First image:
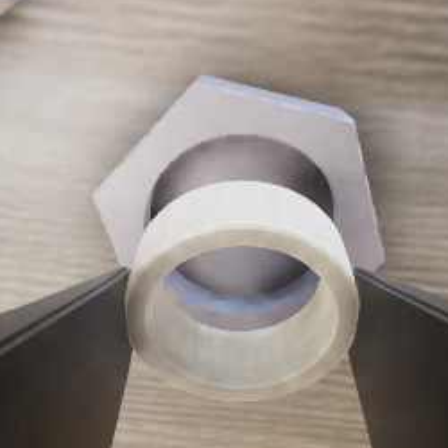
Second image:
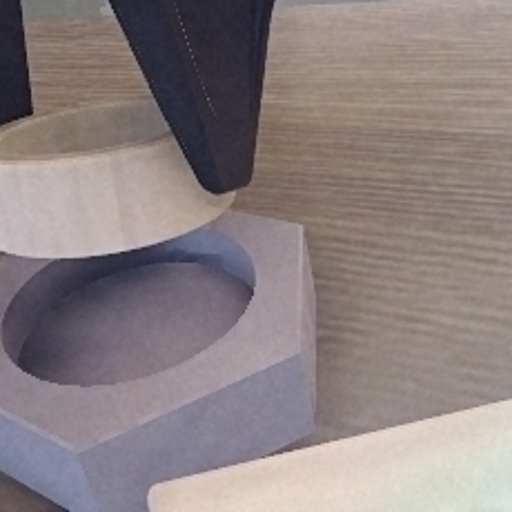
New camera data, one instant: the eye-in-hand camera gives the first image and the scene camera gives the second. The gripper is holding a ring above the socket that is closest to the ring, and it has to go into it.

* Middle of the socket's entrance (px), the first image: (242, 229)
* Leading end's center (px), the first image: (241, 271)
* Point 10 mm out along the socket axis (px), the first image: (242, 248)
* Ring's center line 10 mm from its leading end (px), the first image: (241, 305)
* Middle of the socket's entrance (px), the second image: (127, 294)
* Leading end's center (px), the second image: (111, 208)
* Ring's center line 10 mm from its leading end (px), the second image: (101, 151)
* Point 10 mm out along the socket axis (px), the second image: (112, 247)
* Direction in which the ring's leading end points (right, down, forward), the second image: [0.15, 0.95, 0.26]
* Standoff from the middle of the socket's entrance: 16 mm
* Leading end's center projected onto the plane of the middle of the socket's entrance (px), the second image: (134, 287)
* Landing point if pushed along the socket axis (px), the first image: (241, 239)

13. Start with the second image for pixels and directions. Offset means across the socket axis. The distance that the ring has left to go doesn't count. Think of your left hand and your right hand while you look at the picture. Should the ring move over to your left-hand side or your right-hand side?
It should move over to the left-hand side.

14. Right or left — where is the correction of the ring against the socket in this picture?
Left

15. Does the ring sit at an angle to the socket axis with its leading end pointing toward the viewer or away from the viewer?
Toward

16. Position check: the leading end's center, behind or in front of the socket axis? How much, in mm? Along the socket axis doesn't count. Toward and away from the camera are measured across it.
Behind, 2 mm

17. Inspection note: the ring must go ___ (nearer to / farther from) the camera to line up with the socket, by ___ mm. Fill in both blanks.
Nearer to, 2 mm

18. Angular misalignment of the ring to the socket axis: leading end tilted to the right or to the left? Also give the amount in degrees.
Left, 6 degrees

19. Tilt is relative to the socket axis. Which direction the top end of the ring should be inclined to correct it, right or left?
It should be inclined to the left.
